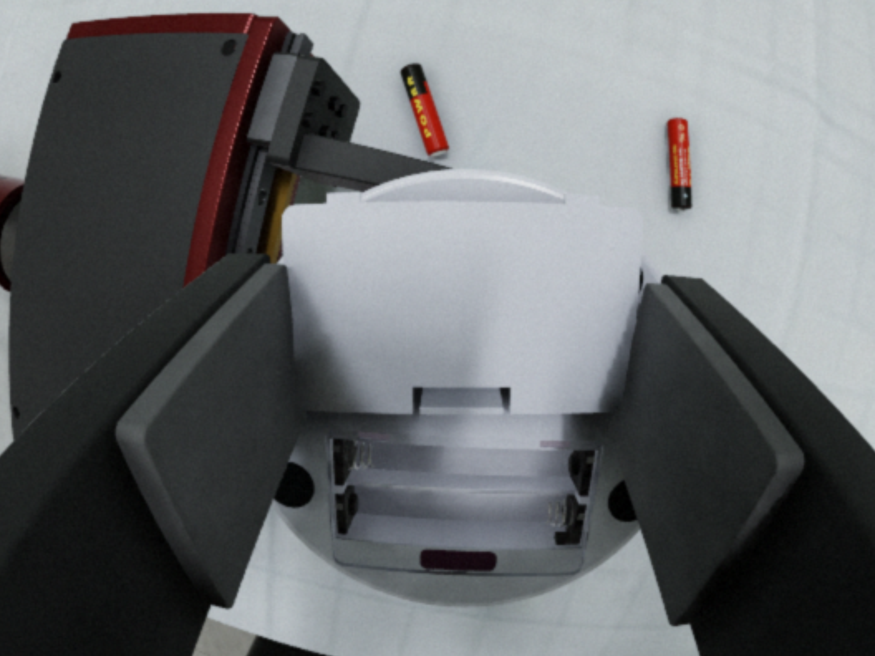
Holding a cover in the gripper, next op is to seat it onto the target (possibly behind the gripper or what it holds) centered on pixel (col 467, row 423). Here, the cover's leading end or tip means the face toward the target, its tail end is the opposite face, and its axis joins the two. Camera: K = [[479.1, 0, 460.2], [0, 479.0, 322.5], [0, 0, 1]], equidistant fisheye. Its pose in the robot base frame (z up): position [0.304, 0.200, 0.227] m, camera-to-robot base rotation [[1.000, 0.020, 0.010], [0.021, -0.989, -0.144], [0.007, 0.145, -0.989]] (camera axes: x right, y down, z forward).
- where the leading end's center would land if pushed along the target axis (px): [460, 370]
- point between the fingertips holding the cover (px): [462, 356]
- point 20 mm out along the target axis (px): [470, 474]
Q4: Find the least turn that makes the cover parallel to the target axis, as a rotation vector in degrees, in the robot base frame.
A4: [-6, 0, 0]
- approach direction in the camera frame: [-0.01, -0.14, 0.99]
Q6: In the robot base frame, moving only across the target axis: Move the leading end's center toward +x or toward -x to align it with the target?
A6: +x
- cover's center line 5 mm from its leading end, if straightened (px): [461, 386]
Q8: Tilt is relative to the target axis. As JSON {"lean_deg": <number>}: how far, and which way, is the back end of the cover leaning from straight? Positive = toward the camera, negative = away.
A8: {"lean_deg": -6}
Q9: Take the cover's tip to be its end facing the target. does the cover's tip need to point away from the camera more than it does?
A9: yes
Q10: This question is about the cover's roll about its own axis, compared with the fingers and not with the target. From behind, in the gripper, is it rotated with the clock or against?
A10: against
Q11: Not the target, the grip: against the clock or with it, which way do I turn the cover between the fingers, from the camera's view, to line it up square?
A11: with
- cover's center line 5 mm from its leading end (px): [461, 390]
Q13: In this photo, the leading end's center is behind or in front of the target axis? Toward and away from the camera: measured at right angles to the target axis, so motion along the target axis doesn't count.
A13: in front
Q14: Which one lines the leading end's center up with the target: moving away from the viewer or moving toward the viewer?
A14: away
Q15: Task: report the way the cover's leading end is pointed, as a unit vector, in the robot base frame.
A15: [0.00, 0.10, -0.99]
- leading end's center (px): [461, 378]
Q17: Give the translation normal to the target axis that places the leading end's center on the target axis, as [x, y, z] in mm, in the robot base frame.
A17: [1.3, -9.3, 0.0]
